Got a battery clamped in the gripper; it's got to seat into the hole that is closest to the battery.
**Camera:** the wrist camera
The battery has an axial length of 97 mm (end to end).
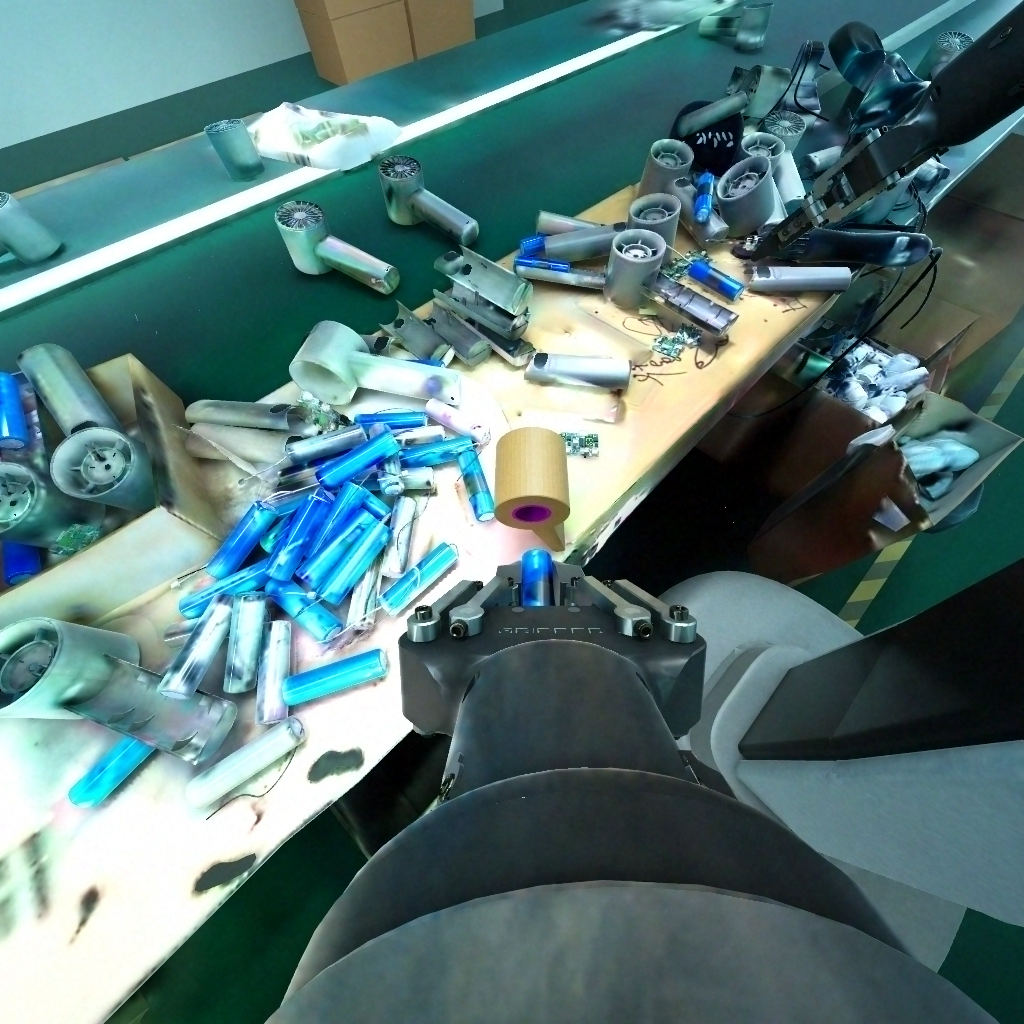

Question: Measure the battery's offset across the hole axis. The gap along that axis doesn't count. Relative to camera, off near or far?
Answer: Near

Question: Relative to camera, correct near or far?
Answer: Far

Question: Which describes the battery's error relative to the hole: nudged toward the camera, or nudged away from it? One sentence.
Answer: It's nudged toward the camera.

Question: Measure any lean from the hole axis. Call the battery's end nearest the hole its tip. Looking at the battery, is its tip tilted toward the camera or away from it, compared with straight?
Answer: away

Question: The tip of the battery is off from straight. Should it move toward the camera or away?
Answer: toward

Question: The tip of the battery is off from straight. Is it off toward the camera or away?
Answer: away

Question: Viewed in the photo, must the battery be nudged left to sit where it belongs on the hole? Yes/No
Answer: Yes

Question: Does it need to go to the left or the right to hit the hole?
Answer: left
